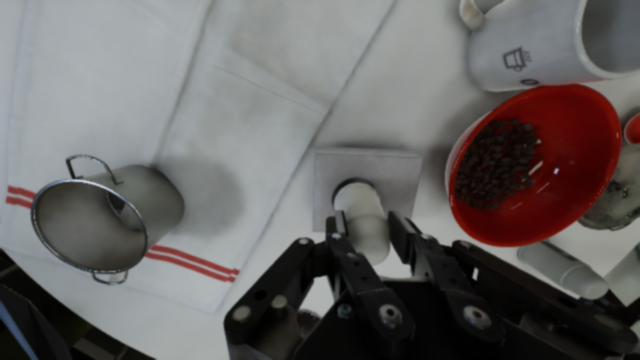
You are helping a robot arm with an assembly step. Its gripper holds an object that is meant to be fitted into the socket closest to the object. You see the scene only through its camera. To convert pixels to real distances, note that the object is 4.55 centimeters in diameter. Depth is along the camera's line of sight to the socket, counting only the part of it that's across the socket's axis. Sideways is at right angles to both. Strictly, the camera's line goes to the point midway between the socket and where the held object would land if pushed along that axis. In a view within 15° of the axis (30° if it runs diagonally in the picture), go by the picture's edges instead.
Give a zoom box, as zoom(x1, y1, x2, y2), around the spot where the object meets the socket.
zoom(300, 170, 410, 280)
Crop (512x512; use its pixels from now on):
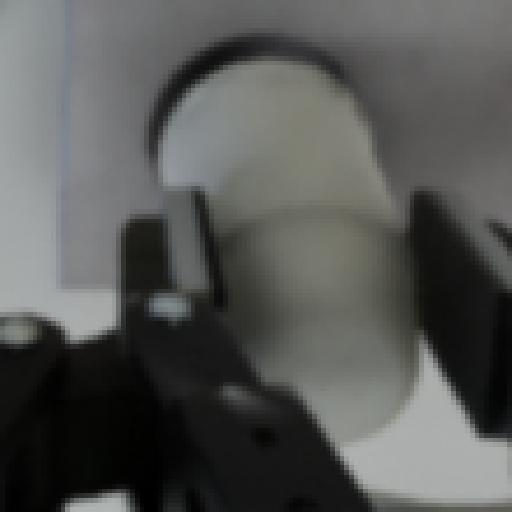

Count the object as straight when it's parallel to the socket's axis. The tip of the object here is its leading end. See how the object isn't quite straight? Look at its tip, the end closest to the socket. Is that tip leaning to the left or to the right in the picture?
Right

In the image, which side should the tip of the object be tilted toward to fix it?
Left
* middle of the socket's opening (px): (257, 139)
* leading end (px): (264, 155)
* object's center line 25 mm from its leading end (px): (283, 217)
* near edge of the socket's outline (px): (212, 45)
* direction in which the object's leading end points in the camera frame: [0.02, -0.37, 0.93]
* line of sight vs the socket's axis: 26°
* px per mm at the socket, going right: 4.5
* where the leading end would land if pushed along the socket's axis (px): (255, 138)
